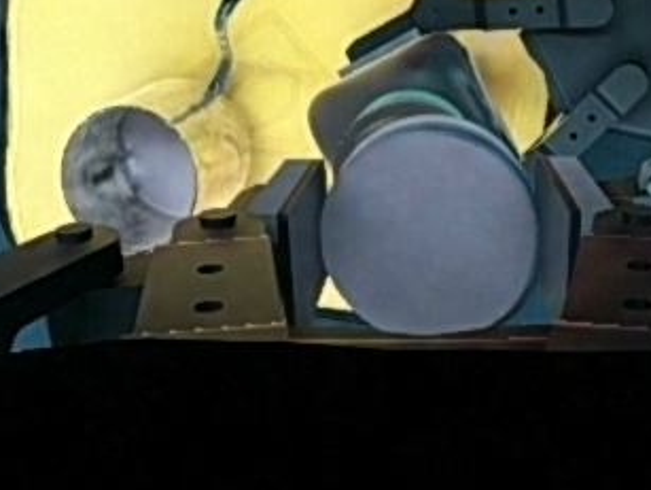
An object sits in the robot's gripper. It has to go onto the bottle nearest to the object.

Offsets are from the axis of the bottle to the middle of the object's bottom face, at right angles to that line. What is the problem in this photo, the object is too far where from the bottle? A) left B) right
B
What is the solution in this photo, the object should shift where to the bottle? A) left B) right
A
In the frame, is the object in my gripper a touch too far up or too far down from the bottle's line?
up
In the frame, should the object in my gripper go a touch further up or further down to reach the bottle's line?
down
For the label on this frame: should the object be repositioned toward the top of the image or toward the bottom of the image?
Bottom
